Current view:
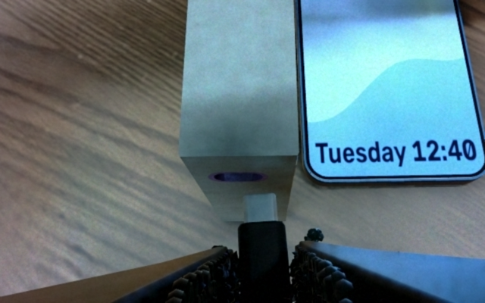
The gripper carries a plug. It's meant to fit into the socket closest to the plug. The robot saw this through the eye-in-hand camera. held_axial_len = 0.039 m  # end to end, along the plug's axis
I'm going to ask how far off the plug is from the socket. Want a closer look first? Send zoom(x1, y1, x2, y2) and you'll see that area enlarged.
zoom(140, 73, 370, 303)
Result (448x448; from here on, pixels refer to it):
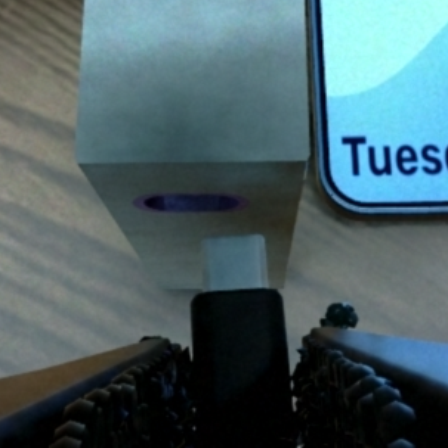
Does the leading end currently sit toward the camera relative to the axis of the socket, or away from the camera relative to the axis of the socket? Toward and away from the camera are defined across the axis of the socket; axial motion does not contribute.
Toward
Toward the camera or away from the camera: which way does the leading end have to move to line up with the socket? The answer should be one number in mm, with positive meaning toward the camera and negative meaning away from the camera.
-3.6
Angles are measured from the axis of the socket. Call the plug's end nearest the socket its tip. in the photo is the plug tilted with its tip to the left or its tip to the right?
left
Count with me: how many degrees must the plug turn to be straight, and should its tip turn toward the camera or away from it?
6 degrees, toward the camera.
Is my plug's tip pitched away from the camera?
Yes.
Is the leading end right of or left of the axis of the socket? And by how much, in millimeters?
5.5 mm right
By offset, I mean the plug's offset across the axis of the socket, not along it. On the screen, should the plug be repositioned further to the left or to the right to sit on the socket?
It should be repositioned further to the left.
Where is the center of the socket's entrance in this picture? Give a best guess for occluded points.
[191, 203]
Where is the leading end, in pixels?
[232, 238]
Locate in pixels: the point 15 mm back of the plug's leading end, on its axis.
[240, 354]
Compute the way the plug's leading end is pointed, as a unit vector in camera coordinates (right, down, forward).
[-0.05, -0.91, 0.42]
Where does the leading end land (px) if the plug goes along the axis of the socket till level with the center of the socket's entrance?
[232, 196]
